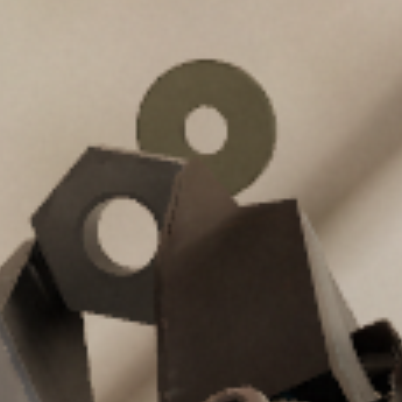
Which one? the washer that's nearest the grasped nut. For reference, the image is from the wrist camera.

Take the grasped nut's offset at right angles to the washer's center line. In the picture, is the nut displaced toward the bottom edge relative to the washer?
Yes
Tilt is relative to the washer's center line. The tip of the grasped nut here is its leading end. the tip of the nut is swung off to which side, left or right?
left
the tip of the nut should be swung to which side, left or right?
right
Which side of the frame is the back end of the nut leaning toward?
Right
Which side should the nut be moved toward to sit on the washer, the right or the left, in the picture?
left
